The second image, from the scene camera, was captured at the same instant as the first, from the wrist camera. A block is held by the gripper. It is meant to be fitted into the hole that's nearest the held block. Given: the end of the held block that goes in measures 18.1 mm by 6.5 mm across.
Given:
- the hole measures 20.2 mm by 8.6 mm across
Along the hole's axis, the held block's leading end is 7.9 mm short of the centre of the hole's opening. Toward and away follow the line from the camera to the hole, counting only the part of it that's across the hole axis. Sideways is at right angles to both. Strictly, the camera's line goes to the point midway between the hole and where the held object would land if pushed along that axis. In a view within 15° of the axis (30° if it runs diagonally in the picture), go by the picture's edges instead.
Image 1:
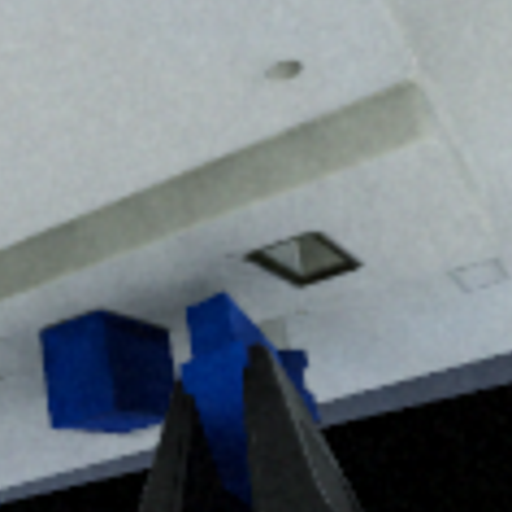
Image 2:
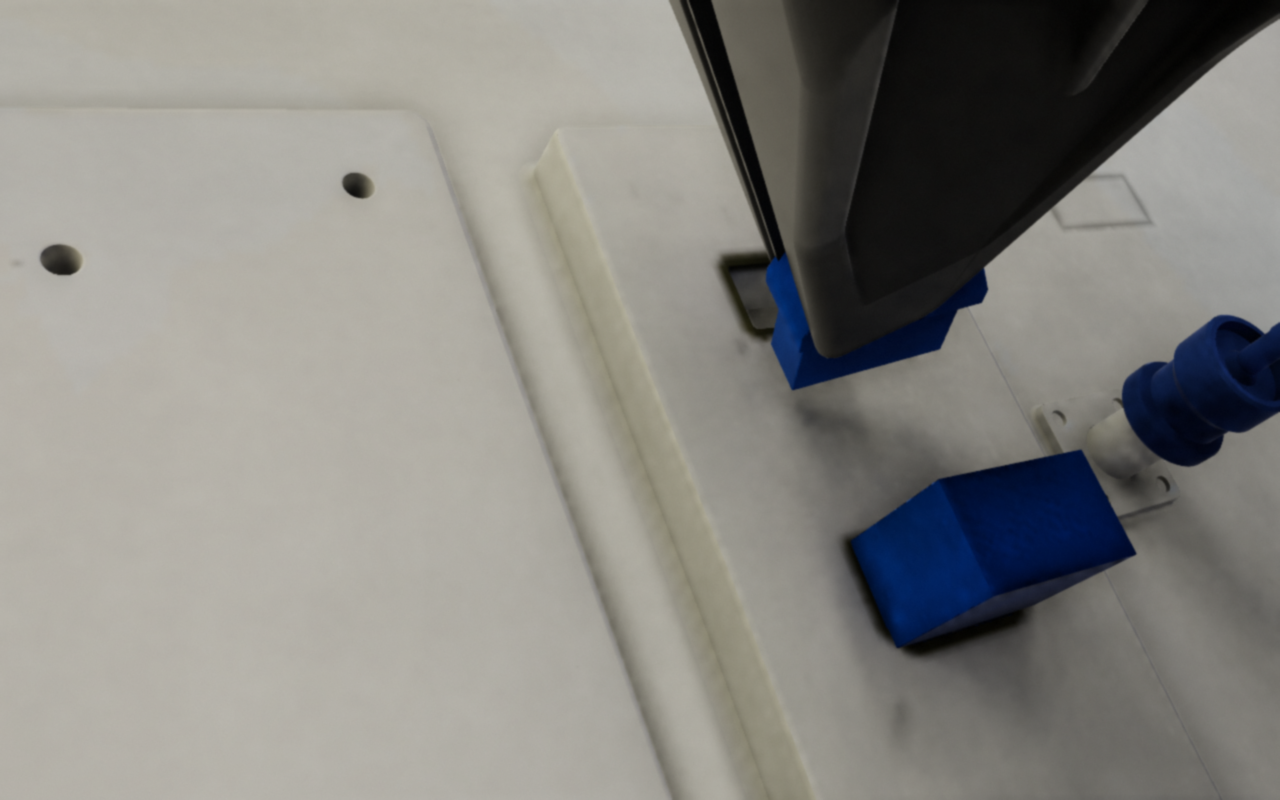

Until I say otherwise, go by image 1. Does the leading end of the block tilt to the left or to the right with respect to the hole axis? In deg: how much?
Left, 1.3 degrees
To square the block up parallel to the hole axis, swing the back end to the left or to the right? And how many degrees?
Left, 1.3 degrees
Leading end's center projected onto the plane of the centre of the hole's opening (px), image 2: (818, 382)
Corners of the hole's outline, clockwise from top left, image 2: (727, 266), (858, 255), (886, 313), (755, 328)
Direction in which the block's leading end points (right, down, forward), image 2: [-0.04, 0.53, 0.85]
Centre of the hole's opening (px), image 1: (306, 261)
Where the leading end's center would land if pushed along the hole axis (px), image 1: (222, 279)
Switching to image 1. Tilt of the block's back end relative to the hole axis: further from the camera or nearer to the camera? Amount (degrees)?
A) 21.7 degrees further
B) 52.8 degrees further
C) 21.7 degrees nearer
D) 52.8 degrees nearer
C
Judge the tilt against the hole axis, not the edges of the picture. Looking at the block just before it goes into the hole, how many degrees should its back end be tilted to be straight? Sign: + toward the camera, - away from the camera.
-21.7°
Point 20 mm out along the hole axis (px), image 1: (337, 392)
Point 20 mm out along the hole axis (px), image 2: (905, 187)
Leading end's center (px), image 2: (856, 346)
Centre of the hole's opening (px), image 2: (808, 290)
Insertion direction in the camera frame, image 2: [-0.40, 0.48, 0.78]
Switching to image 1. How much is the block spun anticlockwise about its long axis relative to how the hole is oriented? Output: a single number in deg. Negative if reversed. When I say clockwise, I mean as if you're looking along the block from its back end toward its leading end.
-2.8
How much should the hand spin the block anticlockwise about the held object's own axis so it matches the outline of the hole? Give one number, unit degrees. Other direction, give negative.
2.8
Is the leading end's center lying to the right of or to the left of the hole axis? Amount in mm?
Left, 12.9 mm
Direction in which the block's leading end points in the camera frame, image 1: [-0.15, -0.74, 0.65]
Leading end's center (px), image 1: (233, 329)
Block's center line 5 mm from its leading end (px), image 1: (238, 357)
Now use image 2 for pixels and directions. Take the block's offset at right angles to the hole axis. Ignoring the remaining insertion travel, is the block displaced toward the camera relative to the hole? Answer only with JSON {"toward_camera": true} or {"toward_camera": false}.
{"toward_camera": true}
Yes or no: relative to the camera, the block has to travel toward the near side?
No
